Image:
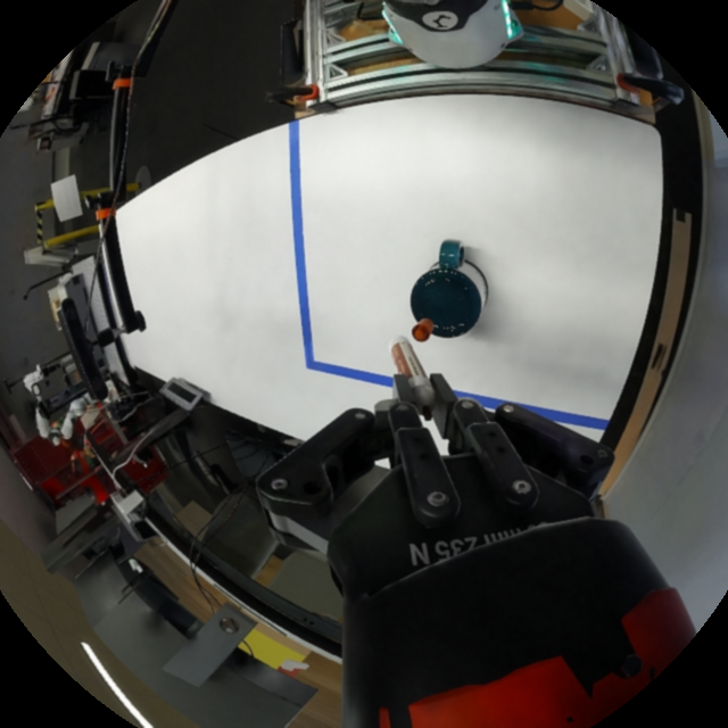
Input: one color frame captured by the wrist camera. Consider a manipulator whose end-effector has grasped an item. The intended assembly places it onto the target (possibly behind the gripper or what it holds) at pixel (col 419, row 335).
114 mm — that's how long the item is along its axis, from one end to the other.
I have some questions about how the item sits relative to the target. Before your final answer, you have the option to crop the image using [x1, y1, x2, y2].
[330, 290, 450, 410]
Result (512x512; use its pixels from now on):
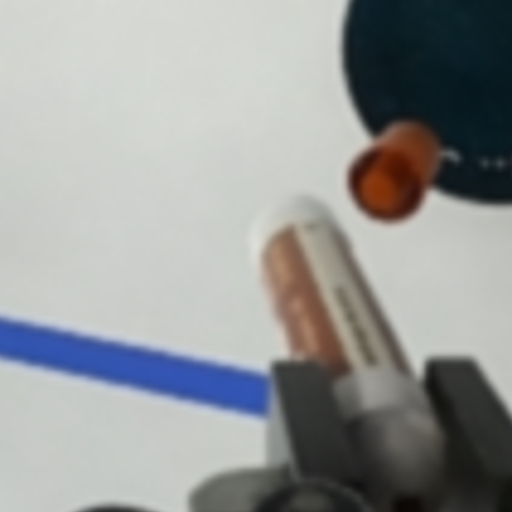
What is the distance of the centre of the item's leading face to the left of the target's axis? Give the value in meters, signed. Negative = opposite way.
0.0077
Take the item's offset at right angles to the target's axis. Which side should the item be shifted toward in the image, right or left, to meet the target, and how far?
Right, 7.7 mm
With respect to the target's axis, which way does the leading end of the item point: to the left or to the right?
Left
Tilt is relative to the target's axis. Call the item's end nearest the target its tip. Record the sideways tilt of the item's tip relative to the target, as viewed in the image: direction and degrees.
Left, 26°
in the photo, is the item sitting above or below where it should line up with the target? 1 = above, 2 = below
1
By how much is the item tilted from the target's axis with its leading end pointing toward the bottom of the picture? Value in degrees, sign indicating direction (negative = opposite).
7
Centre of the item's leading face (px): (295, 237)
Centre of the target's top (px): (378, 194)
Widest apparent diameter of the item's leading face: 92 px
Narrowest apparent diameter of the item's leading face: 87 px
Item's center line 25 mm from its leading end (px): (313, 282)
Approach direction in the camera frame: [0.43, -0.44, 0.79]
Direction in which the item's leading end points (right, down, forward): [-0.02, -0.37, 0.93]
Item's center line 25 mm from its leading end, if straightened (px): (249, 292)
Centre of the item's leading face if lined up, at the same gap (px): (332, 256)
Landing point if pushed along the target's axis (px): (345, 177)
